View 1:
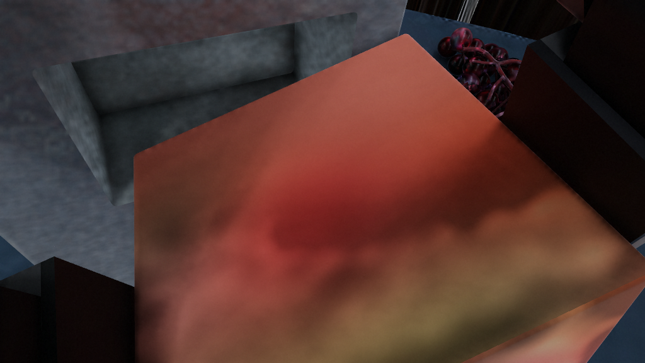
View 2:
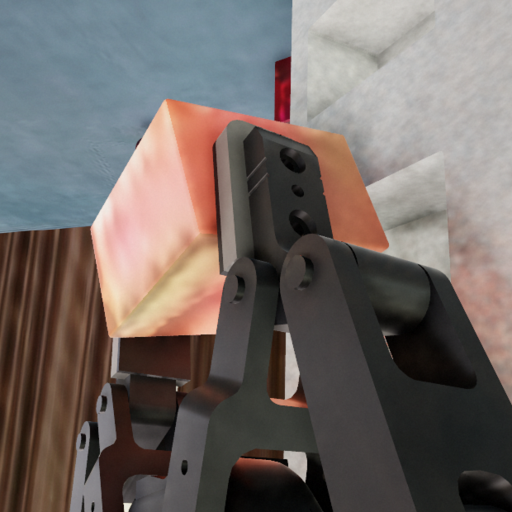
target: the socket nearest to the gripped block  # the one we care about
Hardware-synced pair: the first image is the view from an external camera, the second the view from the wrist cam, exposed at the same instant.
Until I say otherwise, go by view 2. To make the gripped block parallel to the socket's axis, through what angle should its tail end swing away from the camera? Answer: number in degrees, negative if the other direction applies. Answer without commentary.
9

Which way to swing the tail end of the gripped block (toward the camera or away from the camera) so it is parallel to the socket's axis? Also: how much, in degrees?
away, 9 deg

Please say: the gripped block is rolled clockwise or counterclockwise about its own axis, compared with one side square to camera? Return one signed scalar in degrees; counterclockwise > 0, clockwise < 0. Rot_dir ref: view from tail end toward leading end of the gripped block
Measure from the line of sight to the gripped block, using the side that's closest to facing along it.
32

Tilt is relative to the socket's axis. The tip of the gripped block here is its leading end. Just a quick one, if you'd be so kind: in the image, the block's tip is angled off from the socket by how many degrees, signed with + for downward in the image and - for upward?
-6°

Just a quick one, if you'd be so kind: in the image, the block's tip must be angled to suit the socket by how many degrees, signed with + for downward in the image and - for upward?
+6°

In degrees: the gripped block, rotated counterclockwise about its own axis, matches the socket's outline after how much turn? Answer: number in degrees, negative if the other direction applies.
-17

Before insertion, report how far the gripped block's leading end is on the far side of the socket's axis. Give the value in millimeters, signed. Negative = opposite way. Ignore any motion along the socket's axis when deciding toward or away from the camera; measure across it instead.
13

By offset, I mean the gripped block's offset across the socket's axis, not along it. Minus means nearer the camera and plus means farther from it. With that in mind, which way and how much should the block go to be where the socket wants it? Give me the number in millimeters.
-13 mm

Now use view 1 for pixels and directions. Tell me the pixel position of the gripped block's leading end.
(298, 154)

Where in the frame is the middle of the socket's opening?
(227, 116)

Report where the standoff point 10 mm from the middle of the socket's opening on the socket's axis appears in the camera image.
(240, 147)

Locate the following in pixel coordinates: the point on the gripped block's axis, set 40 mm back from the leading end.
(368, 310)

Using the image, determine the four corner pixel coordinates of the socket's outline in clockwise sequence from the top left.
(28, 69), (358, 11), (337, 142), (113, 207)

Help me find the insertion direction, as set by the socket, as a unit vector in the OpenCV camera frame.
[-0.41, -0.74, 0.53]

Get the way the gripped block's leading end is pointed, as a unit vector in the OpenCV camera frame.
[-0.31, -0.66, 0.68]

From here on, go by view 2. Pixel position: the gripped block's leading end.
(304, 241)

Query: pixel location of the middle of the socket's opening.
(364, 251)

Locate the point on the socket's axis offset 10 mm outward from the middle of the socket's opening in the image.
(336, 246)

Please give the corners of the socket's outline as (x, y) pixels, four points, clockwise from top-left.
(306, 215), (443, 149), (452, 306), (304, 329)

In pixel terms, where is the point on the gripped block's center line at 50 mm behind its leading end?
(156, 235)

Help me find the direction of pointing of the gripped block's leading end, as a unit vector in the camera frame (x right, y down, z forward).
[0.85, 0.02, 0.52]

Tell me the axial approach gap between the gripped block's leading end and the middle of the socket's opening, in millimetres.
13 mm

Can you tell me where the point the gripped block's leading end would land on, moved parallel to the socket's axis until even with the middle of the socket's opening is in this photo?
(338, 248)

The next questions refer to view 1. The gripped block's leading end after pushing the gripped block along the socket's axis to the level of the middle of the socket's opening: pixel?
(278, 116)
